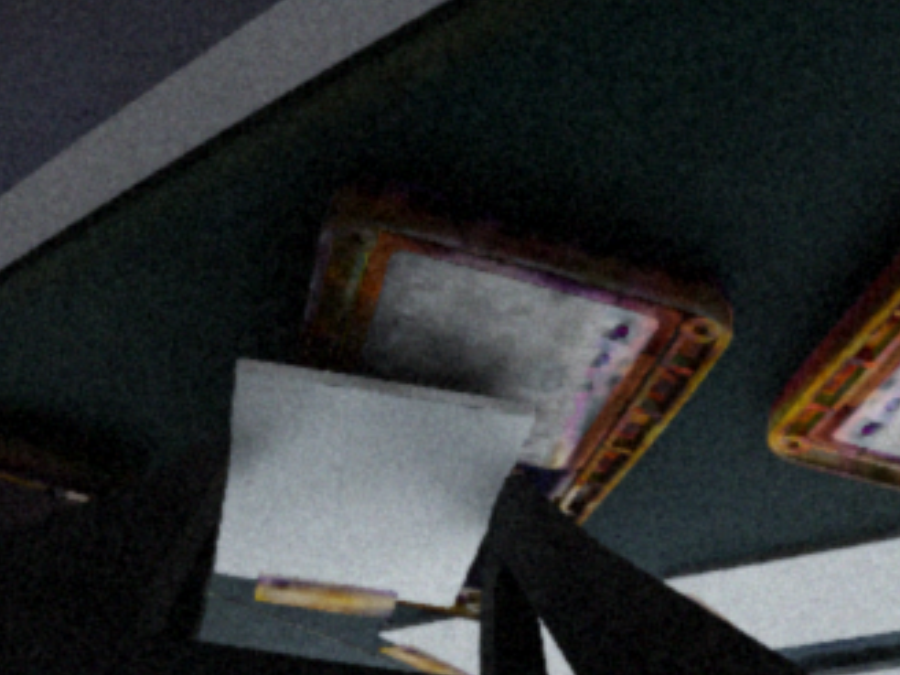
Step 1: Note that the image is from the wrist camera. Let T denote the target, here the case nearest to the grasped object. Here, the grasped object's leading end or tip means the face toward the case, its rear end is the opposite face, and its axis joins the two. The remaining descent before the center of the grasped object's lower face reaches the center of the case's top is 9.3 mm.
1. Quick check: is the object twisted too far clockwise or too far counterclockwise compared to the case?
counterclockwise
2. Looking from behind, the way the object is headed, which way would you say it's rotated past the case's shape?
Counterclockwise.
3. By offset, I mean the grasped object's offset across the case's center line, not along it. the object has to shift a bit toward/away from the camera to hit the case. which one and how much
away, 7.0 mm
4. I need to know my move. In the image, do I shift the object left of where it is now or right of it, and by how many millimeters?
Right of it, 11.4 mm
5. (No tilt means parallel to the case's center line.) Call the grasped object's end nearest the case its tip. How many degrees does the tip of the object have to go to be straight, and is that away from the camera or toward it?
7°, toward the camera
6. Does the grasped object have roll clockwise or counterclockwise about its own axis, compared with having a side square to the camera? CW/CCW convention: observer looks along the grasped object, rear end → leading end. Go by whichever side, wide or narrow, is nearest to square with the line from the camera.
Clockwise
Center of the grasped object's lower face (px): (358, 491)
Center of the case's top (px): (436, 472)
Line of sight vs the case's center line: 63°
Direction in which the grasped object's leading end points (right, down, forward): [0.07, -0.79, 0.61]
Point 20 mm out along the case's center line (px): (415, 585)
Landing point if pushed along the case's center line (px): (369, 439)
